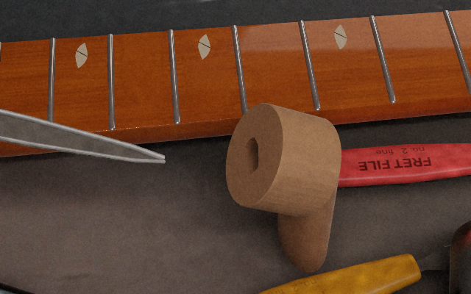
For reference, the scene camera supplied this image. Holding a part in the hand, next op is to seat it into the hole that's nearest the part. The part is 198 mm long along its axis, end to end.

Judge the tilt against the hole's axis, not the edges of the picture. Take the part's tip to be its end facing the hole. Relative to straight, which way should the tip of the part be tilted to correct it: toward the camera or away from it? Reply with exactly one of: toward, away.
toward
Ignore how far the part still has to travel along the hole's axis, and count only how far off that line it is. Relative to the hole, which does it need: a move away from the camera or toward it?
away
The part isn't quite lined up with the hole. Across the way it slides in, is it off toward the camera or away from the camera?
toward
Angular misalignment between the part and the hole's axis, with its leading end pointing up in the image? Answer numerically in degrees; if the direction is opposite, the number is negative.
-0.5
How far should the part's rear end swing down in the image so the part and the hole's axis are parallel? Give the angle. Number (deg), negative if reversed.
0.5
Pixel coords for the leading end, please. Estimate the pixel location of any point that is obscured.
[164, 159]
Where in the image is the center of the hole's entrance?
[252, 154]
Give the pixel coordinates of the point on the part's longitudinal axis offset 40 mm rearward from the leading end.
[39, 131]
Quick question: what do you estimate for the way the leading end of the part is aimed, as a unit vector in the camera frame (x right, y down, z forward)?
[0.81, 0.20, 0.56]
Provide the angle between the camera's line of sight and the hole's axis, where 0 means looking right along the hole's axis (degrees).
59.1°
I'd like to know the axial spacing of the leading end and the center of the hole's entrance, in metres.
0.0321 m
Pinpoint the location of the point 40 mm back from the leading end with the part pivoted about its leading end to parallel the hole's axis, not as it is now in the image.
[35, 132]
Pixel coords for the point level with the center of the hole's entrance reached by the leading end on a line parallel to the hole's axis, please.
[254, 178]
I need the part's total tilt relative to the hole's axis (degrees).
4.2°
